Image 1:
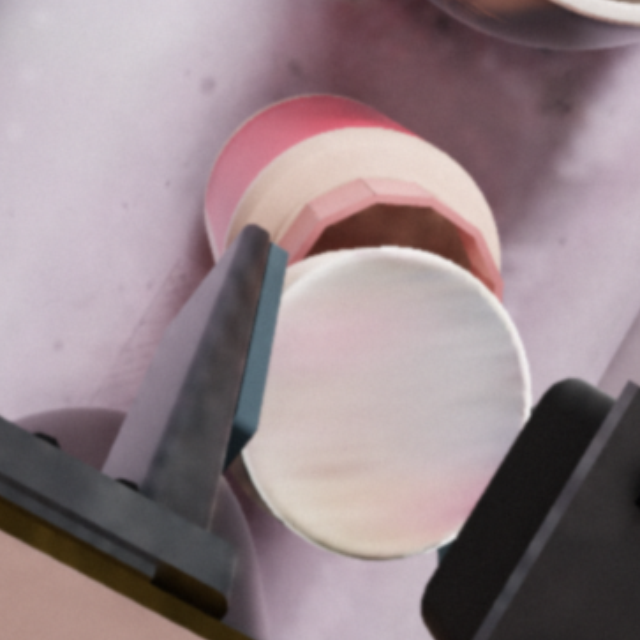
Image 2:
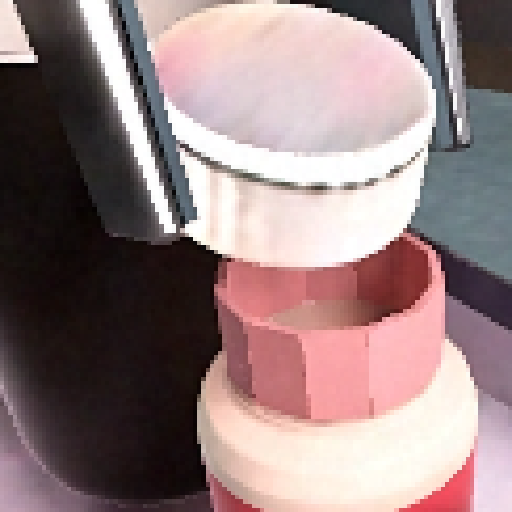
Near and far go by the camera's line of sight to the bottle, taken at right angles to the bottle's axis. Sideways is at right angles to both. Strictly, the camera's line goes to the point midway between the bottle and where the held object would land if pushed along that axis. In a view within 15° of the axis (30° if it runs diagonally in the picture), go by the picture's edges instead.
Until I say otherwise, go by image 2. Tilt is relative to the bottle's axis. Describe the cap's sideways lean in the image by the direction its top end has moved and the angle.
Right, 8°
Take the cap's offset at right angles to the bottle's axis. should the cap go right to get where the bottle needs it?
yes
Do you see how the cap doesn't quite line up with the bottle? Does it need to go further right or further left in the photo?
It needs to go further right.
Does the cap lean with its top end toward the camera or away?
toward
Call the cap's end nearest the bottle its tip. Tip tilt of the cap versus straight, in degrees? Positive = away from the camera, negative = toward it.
+13°
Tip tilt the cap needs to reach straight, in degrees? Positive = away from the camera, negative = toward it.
-13°
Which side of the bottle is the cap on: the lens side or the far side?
the far side
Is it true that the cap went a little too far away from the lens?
Yes
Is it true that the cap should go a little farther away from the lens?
No
